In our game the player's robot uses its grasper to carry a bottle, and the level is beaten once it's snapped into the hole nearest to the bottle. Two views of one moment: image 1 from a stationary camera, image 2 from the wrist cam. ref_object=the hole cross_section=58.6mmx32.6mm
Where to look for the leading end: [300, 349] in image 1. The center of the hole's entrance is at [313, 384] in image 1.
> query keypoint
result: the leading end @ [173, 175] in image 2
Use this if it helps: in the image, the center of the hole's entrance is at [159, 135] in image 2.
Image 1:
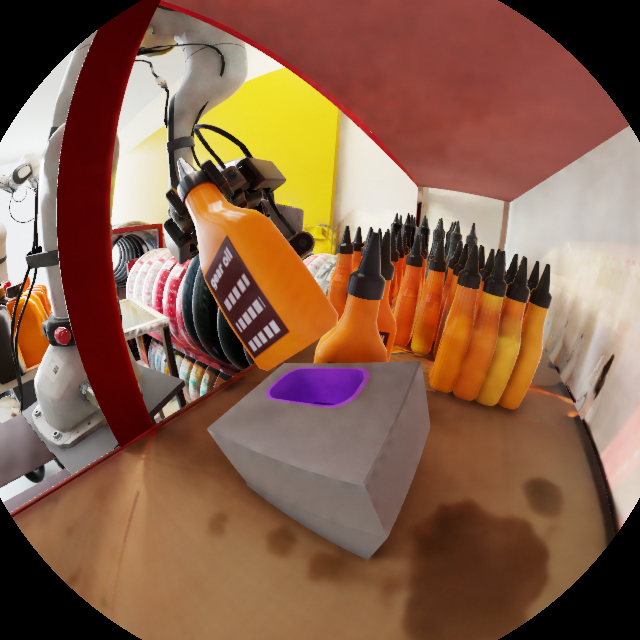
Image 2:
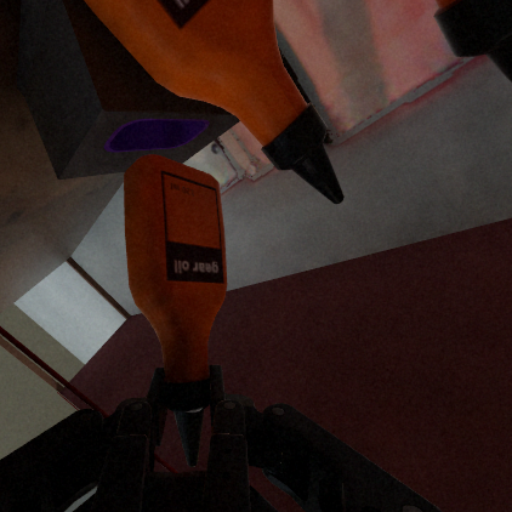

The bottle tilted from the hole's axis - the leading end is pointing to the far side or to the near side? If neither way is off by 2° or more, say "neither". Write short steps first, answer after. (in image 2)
If it were straight, the bottle would be seen about 77° from end-on
It's seen about 61° from end-on
Its back end leans 77 - 61 = 16° to the near side, so its leading end points to the far side
So: far side
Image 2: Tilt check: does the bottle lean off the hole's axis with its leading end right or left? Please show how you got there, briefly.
Leading end at [173, 175]
50 mm back along its center line: [179, 258]
If it were straight, that would be at [201, 256]
The difference has a component of 20.8 px left
At about 1.69 px/mm, that's 20.8 / 1.69 = 12.3 mm
Its back end leans asin(12.3 / 50) = 14° that way, so its leading end points right
So: right
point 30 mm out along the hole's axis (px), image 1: [295, 338]
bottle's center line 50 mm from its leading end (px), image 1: [250, 274]
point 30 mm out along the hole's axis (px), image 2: [177, 187]
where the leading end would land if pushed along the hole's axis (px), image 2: [159, 135]
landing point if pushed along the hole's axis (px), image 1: [314, 384]
